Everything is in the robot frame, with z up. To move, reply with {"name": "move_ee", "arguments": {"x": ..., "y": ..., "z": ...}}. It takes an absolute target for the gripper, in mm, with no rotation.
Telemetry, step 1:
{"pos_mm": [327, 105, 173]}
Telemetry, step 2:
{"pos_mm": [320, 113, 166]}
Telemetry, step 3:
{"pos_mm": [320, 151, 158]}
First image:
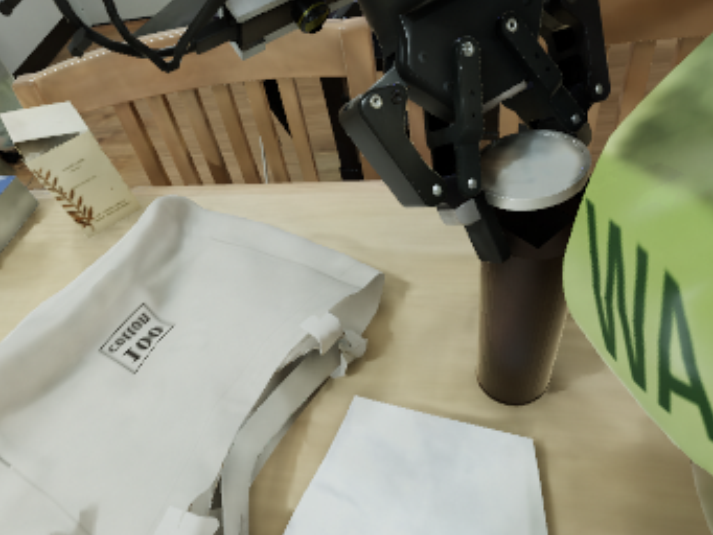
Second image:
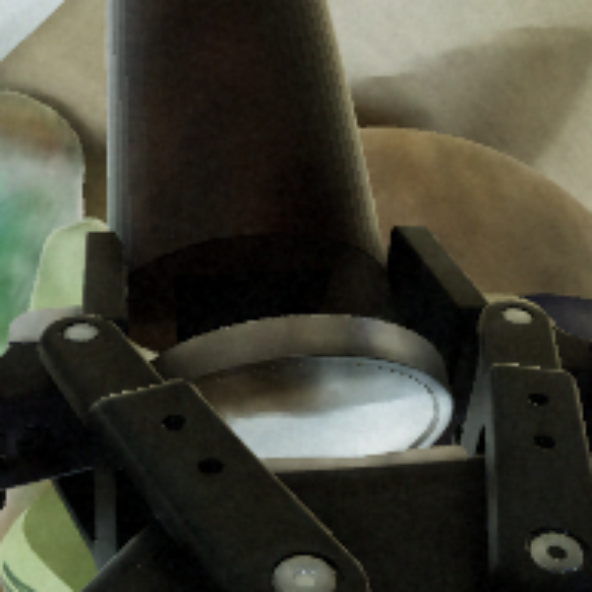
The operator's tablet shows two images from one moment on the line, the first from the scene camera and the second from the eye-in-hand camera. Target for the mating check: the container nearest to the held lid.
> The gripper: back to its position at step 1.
{"name": "move_ee", "arguments": {"x": 327, "y": 105, "z": 173}}
